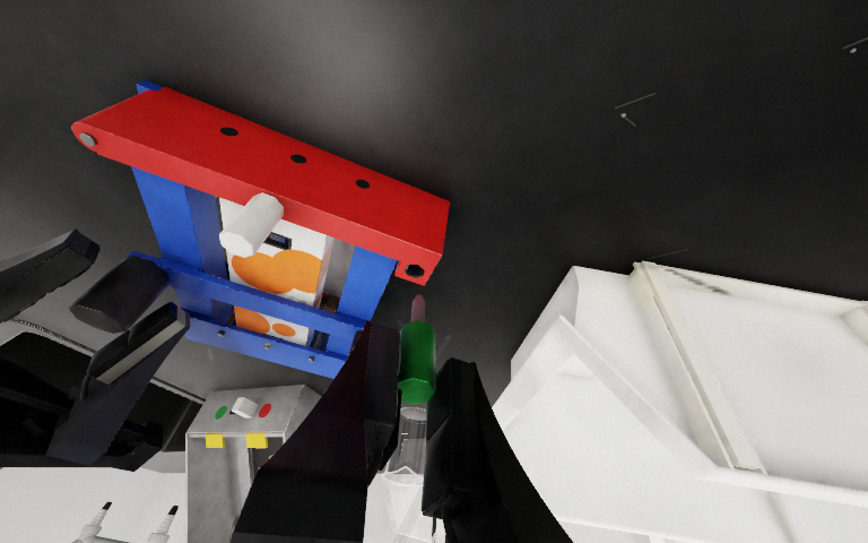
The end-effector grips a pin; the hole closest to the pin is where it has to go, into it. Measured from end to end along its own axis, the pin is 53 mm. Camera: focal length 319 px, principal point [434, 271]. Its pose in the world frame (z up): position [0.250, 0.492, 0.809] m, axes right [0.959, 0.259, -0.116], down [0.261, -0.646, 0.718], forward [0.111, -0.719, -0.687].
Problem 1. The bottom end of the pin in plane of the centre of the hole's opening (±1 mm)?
No
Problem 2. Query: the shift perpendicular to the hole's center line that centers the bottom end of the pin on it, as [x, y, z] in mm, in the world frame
[-5.4, 7.3, 0.0]
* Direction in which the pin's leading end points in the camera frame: [0.00, -0.56, 0.83]
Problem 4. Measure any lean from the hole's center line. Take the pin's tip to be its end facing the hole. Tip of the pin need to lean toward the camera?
Yes
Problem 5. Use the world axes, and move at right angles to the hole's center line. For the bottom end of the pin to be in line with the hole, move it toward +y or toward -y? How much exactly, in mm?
7.3 mm +y
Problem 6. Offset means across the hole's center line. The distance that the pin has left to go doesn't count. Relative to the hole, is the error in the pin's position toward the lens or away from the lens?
Away from the lens
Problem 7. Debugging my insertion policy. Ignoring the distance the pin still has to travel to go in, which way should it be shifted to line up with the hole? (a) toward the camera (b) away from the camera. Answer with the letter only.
a
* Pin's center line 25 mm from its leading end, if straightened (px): [410, 341]
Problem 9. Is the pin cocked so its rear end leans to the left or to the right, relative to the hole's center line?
Right
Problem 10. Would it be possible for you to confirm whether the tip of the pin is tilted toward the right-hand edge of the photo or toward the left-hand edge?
It is tilted toward the left-hand edge.
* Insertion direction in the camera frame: [0.12, -0.72, 0.69]
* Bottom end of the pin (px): [419, 296]
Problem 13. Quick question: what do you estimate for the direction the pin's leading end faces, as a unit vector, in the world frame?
[-0.06, -0.24, -0.97]
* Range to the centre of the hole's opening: 15.4 cm
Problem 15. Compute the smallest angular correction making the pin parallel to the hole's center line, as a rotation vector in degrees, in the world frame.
[14, -3, 0]
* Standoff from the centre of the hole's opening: 8.4 mm
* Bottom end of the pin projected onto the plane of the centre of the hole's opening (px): [421, 283]
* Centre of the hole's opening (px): [414, 271]
